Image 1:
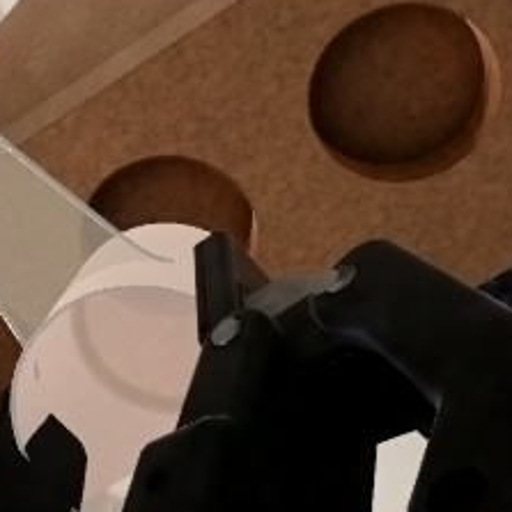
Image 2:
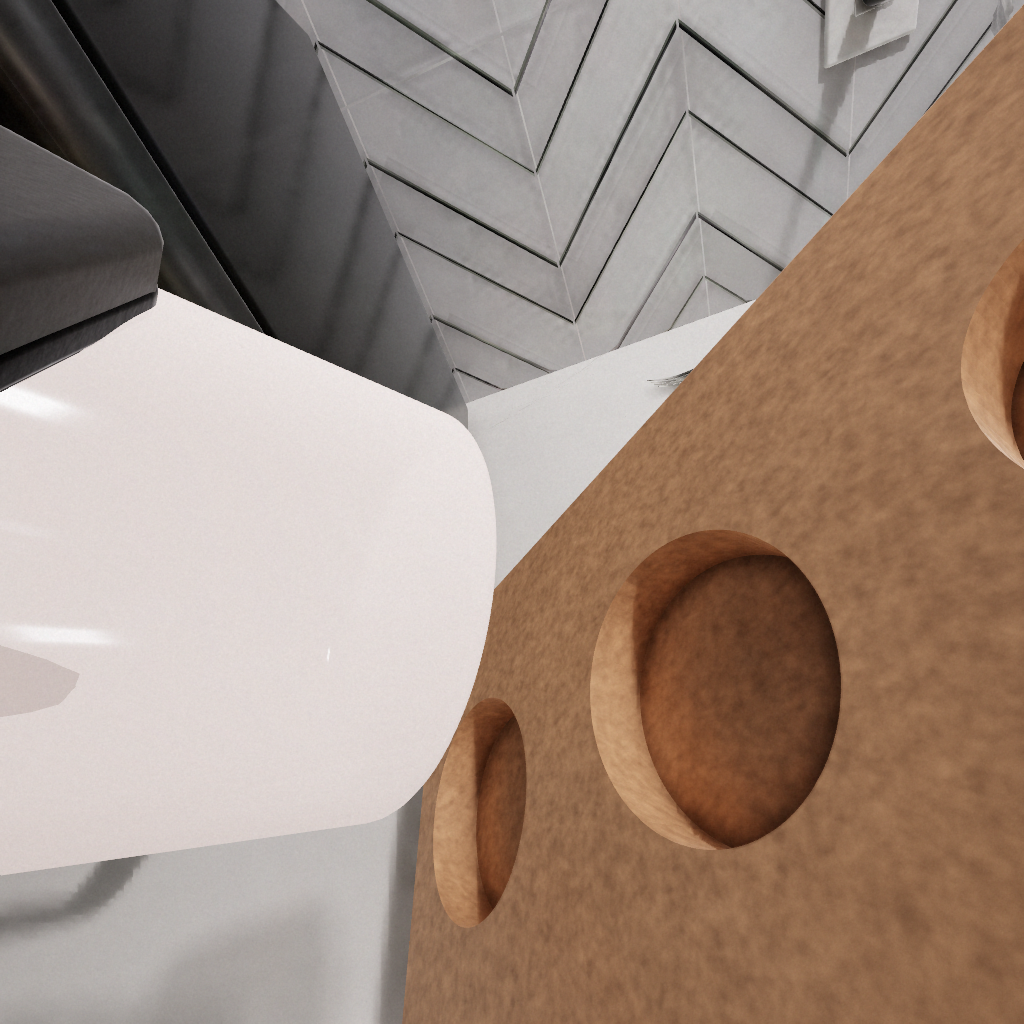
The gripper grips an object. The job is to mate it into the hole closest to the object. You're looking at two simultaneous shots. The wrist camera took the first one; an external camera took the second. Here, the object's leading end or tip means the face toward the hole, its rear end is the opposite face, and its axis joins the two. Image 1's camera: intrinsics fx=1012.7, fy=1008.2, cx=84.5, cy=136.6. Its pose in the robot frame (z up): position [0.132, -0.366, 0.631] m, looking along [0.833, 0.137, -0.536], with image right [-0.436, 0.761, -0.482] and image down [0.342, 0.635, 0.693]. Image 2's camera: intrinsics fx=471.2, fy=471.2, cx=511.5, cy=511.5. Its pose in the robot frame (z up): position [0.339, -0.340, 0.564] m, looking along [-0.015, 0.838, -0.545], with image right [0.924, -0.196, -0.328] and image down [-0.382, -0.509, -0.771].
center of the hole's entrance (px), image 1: [167, 238]
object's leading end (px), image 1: [170, 316]
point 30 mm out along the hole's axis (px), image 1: [170, 291]
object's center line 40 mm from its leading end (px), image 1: [149, 396]
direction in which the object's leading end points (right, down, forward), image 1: [0.18, -0.19, 0.97]
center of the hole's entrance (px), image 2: [683, 668]
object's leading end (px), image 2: [407, 599]
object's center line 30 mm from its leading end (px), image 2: [80, 548]
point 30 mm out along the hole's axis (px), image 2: [522, 616]
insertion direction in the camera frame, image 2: [0.86, 0.36, 0.38]
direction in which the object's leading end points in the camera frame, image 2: [0.82, 0.24, 0.51]
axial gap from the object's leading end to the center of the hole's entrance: 45.7 mm
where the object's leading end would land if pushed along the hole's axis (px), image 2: [683, 683]
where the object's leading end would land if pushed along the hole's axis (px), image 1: [166, 230]

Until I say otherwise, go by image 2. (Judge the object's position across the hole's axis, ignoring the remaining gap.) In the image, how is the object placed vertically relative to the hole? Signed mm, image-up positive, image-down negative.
-2.2 mm

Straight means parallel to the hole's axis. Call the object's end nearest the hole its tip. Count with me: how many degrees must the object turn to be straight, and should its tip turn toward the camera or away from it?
7 degrees, toward the camera.

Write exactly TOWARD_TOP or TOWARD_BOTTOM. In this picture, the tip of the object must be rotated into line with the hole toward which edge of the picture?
TOWARD_BOTTOM

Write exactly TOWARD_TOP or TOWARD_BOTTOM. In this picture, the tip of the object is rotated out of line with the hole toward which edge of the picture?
TOWARD_TOP

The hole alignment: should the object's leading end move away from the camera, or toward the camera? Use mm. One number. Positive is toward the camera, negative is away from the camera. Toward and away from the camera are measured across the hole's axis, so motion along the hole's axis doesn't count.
-0.5

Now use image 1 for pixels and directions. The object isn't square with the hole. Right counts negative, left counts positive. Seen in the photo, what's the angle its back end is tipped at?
6°

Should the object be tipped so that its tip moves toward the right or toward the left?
Its tip should move toward the left.

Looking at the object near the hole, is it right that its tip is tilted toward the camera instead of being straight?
No

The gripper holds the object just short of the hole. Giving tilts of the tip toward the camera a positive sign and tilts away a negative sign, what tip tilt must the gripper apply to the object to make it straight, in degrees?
+8°
